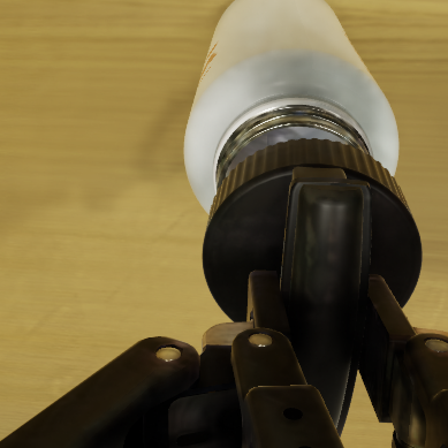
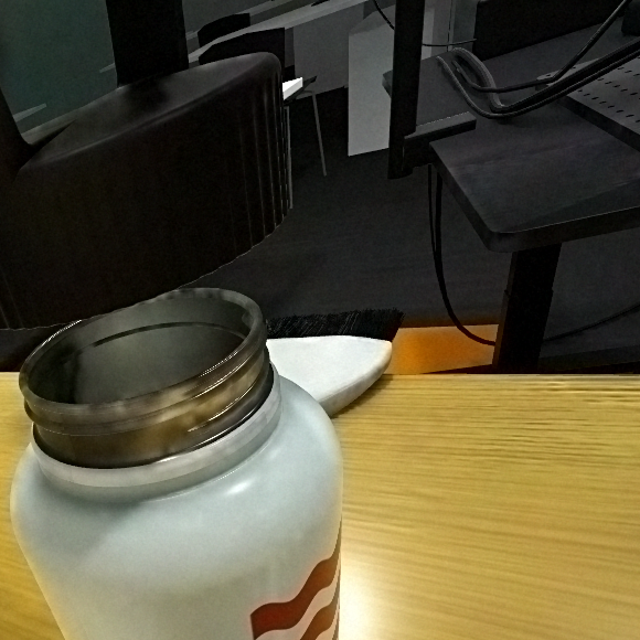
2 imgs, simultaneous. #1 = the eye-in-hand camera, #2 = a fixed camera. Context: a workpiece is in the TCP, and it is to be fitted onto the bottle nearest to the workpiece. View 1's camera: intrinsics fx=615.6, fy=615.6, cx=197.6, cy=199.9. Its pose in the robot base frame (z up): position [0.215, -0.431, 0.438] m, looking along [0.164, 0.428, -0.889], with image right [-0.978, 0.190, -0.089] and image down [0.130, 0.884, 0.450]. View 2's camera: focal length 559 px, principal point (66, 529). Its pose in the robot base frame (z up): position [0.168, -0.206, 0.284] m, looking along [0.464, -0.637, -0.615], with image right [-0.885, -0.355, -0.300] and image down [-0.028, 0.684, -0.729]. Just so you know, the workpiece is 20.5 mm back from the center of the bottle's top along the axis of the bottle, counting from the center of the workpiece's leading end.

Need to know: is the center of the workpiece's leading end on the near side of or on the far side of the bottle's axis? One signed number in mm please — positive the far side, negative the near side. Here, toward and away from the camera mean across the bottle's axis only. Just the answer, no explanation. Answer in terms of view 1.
3.1
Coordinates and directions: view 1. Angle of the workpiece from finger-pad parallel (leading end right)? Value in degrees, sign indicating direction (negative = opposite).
4.4
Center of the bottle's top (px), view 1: (295, 196)
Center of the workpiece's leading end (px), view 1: (306, 229)
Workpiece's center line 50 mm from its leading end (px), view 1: (315, 319)
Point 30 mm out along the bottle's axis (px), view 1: (300, 236)
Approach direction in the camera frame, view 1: [0.09, -0.45, 0.89]
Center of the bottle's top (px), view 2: (132, 340)
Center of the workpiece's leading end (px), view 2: (117, 254)
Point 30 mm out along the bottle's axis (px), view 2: (99, 203)
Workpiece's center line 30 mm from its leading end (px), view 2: (73, 80)
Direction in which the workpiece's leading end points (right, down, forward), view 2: [0.32, 0.73, 0.60]
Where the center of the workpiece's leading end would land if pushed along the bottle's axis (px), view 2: (138, 345)
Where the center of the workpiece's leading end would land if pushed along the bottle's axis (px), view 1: (302, 202)
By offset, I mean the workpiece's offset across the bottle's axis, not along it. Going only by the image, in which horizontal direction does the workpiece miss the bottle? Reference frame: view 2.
Rightward
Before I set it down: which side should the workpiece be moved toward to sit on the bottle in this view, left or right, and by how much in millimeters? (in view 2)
Left, 1.1 millimeters
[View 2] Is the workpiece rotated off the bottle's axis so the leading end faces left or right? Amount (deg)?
Right, 1.1°
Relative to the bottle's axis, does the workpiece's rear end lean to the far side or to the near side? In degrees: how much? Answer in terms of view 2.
Far side, 0.5°
